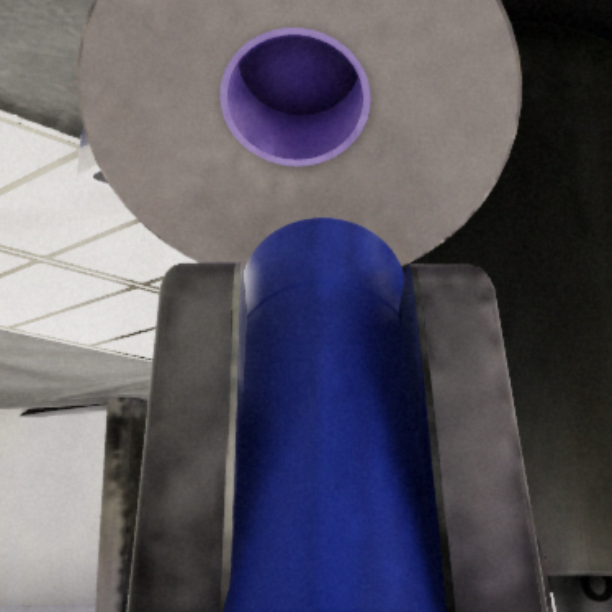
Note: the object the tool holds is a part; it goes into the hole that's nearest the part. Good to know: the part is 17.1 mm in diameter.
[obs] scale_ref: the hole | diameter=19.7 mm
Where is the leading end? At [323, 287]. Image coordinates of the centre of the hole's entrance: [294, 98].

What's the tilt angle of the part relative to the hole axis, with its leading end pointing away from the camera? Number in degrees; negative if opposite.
0
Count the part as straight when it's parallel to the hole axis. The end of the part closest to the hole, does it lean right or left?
It leans left.
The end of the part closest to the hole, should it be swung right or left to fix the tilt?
It should be swung right.
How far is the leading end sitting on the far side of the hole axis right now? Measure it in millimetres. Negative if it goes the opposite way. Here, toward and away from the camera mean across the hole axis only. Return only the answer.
3.1
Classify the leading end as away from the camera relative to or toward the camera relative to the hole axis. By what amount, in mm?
Away, 3.1 mm
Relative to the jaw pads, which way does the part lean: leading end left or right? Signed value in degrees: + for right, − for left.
2
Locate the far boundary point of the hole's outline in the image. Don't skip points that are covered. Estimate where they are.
[290, 159]
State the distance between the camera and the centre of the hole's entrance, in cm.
14.0 cm
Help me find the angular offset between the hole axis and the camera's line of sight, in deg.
24 deg
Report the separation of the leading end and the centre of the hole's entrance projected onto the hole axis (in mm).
40.4 mm
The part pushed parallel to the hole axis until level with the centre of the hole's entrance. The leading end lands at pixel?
[328, 120]
